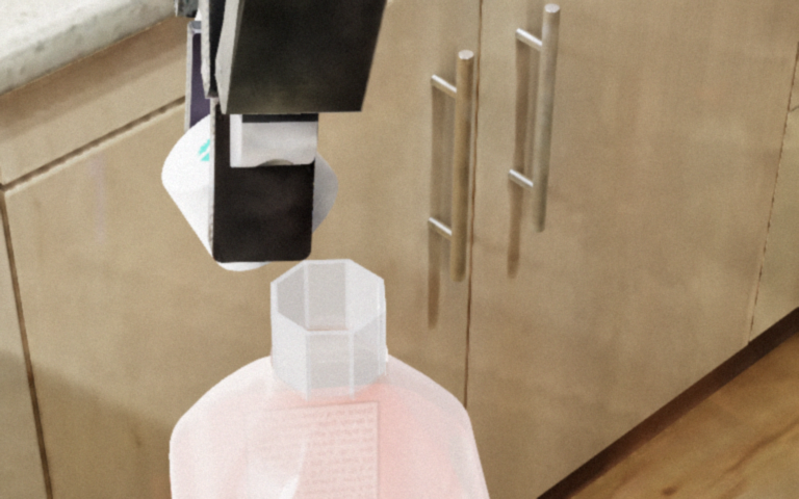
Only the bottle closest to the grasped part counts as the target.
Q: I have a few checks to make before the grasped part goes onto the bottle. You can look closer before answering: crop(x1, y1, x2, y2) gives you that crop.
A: crop(120, 70, 470, 420)
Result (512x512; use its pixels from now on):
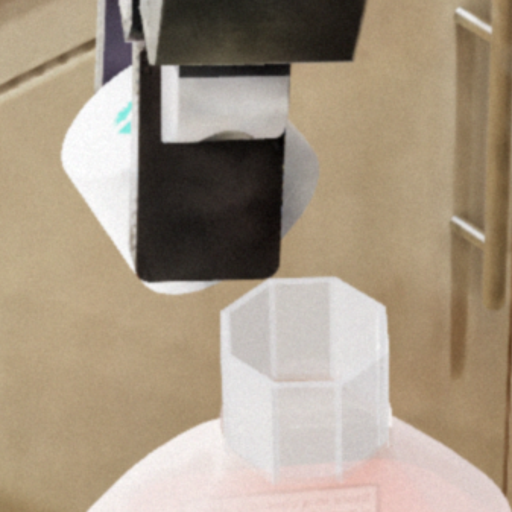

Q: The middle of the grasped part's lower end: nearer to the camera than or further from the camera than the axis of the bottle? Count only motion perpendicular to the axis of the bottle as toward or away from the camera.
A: further

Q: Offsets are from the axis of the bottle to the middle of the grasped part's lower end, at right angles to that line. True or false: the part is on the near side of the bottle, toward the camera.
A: False

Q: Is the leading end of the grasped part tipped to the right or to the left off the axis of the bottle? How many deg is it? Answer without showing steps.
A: 31° right

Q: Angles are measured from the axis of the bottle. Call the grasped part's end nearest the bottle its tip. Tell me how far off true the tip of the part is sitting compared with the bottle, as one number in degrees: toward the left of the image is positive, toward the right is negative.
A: -31°

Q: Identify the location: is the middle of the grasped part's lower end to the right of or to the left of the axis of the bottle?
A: left

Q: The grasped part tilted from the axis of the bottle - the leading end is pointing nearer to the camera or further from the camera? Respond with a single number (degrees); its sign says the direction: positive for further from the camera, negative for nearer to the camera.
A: -5

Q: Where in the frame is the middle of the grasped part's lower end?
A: (228, 216)

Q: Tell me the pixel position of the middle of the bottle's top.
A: (303, 331)

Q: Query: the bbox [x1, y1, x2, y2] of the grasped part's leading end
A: [138, 140, 320, 295]

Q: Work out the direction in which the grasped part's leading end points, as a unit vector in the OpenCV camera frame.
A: [0.51, 0.69, 0.52]

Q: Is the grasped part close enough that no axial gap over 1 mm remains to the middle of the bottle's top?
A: no

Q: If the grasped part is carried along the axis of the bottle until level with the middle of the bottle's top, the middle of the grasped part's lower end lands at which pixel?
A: (231, 299)
